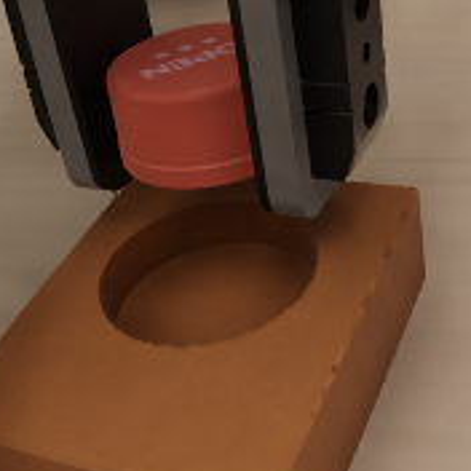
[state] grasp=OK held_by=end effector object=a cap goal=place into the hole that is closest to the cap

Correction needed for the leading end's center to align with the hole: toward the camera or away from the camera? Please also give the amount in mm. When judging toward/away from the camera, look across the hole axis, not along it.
toward, 12.1 mm
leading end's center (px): (212, 141)
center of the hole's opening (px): (206, 267)
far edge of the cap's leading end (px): (201, 104)
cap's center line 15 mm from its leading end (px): (196, 53)
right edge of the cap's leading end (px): (302, 122)
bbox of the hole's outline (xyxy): [98, 201, 317, 346]
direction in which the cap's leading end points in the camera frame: [0.11, 0.81, 0.57]
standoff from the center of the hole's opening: 14.5 mm
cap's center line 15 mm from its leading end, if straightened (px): (192, 56)
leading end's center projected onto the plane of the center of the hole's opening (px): (230, 215)
